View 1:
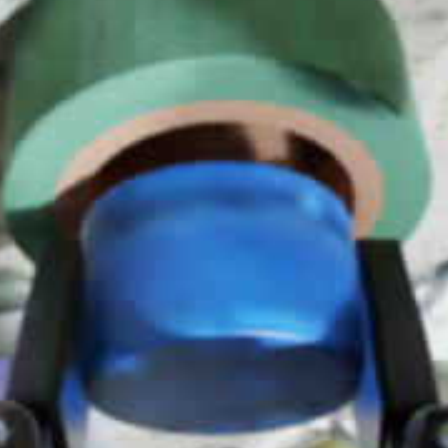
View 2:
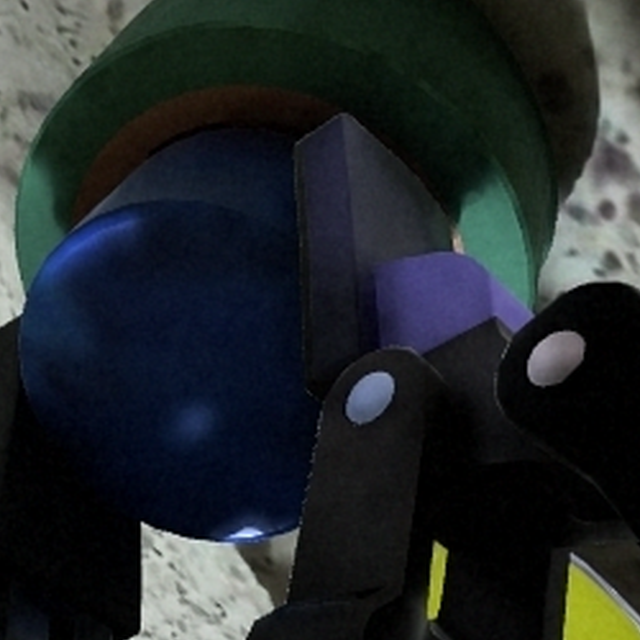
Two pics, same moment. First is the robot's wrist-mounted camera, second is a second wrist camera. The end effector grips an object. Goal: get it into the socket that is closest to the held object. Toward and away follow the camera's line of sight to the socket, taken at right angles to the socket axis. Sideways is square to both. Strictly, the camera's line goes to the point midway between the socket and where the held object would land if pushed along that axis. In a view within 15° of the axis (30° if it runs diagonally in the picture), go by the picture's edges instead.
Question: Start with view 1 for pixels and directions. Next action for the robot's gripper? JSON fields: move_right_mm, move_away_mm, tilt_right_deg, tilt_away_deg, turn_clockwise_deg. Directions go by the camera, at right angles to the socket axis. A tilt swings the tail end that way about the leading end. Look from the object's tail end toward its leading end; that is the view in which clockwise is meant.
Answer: {"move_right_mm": 0.6, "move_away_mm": -0.3, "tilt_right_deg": 1, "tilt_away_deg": -6, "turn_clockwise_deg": 0}
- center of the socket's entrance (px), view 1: (218, 212)
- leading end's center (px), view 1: (215, 230)
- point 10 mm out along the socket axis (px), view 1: (222, 266)
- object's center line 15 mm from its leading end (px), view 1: (219, 319)
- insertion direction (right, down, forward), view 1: [-0.01, -0.87, 0.49]
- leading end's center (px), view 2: (260, 285)
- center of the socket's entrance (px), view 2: (264, 278)
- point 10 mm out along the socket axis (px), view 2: (245, 317)
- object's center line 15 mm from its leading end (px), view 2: (224, 337)
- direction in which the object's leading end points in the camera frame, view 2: [0.27, -0.40, 0.88]
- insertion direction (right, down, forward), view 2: [0.22, -0.48, 0.85]
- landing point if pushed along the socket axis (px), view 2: (266, 274)
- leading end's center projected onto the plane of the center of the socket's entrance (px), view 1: (214, 214)

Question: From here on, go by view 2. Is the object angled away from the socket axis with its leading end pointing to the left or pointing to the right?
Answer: right

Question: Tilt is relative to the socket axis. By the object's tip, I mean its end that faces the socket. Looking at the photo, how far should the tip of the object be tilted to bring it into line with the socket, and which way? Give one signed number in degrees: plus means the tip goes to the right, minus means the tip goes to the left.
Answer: -4.5°
